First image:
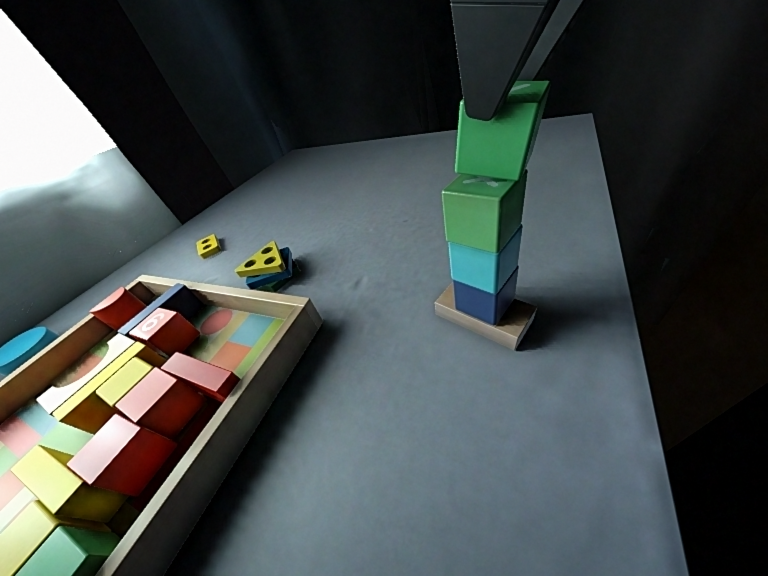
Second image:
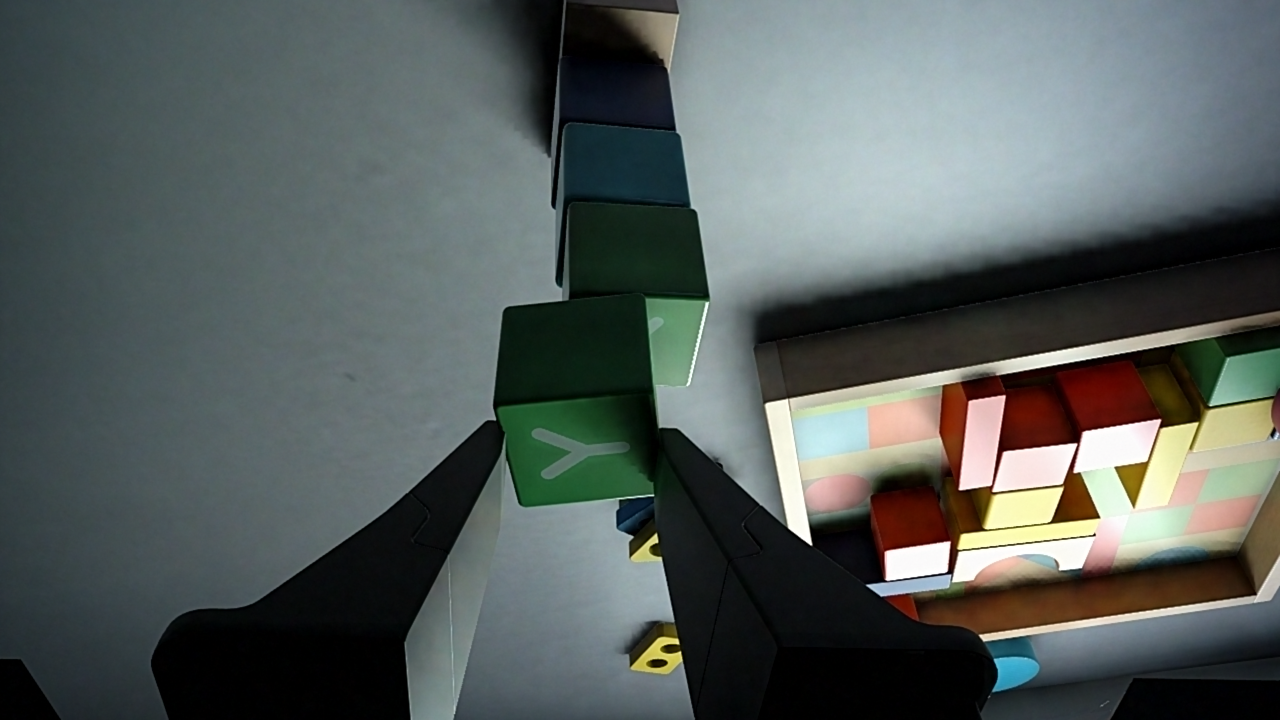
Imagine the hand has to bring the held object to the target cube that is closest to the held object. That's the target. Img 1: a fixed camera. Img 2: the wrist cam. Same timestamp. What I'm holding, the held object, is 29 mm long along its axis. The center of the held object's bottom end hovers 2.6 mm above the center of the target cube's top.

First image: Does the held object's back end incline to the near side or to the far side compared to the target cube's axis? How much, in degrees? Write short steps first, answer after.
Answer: Leading end at (493, 163)
20 mm back along its center line: (502, 116)
If it were straight, that would be at (495, 116)
The difference has a component of 0.5 px to the near side
At about 0.71 px/mm, that's 0.5 / 0.71 = 0.7 mm
Its back end leans asin(0.7 / 20) = 2° that way, so its leading end points to the far side
Answer: 2° to the near side
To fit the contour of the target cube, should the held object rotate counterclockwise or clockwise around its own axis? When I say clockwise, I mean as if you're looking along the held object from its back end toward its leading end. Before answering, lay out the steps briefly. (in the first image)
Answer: Across its leading end, its midline runs from (463, 160) to (526, 167)
Matched to the target cube, that would run from (465, 158) to (524, 169)
So it's rolled about 11° counterclockwise
Answer: clockwise
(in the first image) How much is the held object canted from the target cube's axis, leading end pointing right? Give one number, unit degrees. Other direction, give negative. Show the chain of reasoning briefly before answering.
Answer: Leading end at (493, 163)
20 mm back along its center line: (502, 116)
If it were straight, that would be at (495, 116)
The difference has a component of 6.7 px right
At about 2.58 px/mm, that's 6.7 / 2.58 = 2.6 mm
Its back end leans asin(2.6 / 20) = 7° that way, so its leading end points left
Answer: -7
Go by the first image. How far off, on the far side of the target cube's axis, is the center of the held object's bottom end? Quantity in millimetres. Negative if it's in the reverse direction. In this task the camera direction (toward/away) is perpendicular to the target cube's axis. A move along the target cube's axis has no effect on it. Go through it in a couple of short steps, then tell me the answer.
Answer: The first image: leading end at (493, 163), target cube at (484, 179)
The second image: leading end at (582, 352), target cube at (633, 343)
Let g be the gap along the axis, d the offset away from the first image's camera, and s the offset to the right in the first image
s ≈ 4.1 mm
In the first image it looks 6.6 mm out along the axis: 0.91 g + 0.42 d - 0.01 s = 6.6
In the second image it looks -10.9 mm across the axis (right is positive): -0.96 d - 0.27 s = -10.9
Solving: g = 2.6 mm, d = 10.2 mm
Answer: 10.2
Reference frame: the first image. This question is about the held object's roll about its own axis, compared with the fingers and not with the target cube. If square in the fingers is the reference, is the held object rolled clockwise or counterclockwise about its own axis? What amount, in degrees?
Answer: 11° counterclockwise
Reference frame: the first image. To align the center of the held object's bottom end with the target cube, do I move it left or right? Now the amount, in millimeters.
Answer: 4.1 mm left
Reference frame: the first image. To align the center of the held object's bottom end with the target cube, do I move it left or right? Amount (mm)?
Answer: 4.1 mm left
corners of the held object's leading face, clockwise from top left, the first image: (472, 148), (532, 153), (520, 182), (453, 173)
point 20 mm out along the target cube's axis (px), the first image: (484, 132)
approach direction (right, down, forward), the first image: [0.23, 0.71, 0.67]
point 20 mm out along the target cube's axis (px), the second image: (638, 417)
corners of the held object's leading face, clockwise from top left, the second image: (501, 304), (645, 289), (656, 396), (525, 409)
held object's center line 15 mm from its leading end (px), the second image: (582, 400)
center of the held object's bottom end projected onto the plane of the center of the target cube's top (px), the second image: (582, 343)
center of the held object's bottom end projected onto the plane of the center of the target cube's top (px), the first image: (493, 168)
